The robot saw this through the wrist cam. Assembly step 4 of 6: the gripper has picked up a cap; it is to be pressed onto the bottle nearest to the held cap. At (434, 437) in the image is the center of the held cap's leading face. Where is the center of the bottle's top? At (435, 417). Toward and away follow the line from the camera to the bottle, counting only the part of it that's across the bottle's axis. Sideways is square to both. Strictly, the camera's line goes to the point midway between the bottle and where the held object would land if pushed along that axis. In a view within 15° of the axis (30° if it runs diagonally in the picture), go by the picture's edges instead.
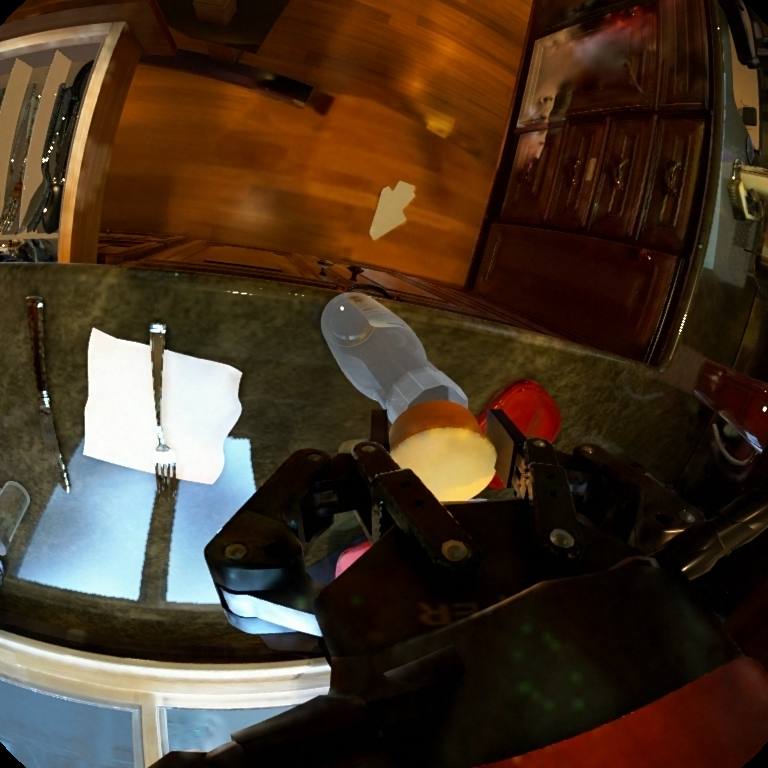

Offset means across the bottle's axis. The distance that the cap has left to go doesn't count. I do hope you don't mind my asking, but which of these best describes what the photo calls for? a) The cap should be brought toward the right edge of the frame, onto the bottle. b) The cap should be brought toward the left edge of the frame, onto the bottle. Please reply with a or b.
a
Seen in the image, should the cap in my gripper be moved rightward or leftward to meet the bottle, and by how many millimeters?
Rightward, 7.2 mm
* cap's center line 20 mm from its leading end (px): (439, 466)
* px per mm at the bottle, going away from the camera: 1.4
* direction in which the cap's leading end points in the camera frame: [-0.02, -0.53, 0.85]
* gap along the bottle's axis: 14.2 mm
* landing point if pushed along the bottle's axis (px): (422, 423)
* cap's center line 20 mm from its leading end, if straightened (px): (453, 461)
